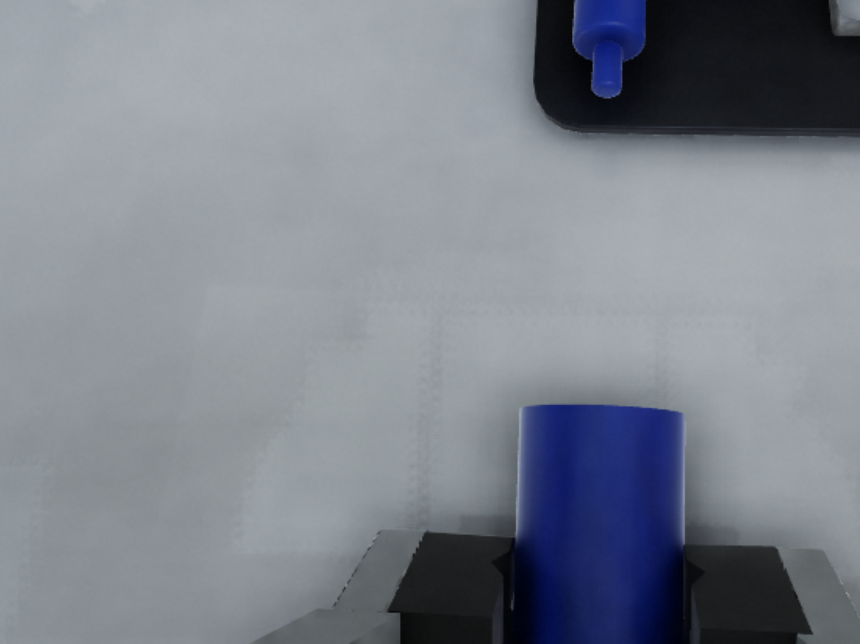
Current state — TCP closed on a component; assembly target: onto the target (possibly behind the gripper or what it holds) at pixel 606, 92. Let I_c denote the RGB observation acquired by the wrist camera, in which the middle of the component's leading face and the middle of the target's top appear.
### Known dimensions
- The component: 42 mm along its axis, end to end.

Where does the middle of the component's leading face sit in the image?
(602, 412)
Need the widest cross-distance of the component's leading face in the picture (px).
165
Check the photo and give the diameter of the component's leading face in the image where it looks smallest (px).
14
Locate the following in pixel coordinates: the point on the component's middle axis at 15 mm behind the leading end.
(599, 555)
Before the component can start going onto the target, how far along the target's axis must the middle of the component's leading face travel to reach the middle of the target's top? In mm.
46 mm
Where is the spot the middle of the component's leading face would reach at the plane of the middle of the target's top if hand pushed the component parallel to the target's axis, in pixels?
(609, 64)
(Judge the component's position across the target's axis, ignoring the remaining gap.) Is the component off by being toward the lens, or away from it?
Toward the lens, 8 mm.
